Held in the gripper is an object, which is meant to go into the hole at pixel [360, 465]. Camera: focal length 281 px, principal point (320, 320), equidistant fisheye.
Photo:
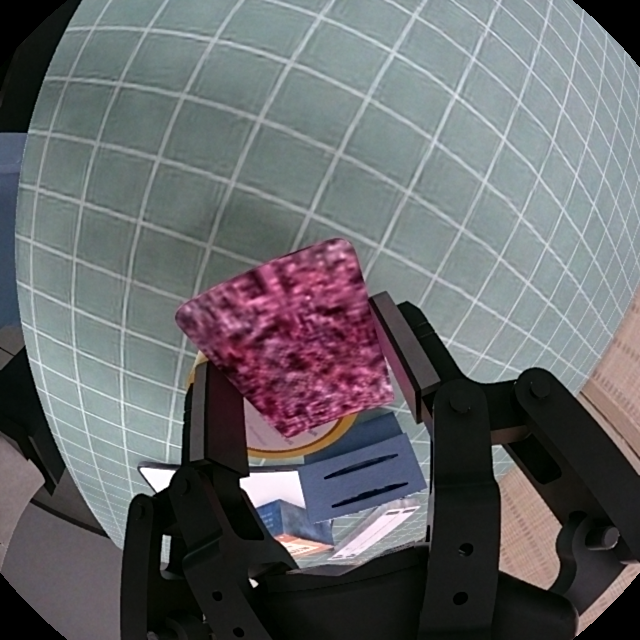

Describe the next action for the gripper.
Swing the object's tail end 4° to the right and 9° toward the bottom of the picture, pivoting on its leading end. Shift the object 0.8 mm to the left and 10.9 mm toward the bottom of the picture. Then guide it straight in.

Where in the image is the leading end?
(339, 419)

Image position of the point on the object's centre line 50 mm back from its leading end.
(300, 355)

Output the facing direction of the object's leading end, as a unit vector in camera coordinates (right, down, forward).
[0.32, 0.70, 0.64]

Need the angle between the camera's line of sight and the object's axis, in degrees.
30°

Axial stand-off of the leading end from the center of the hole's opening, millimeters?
Can't tell exactly when looking along the axis: roughly 79 to 101 mm. A look from the side would settle it.

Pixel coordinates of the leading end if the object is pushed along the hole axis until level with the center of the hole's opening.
(360, 451)

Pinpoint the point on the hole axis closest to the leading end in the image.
(338, 441)
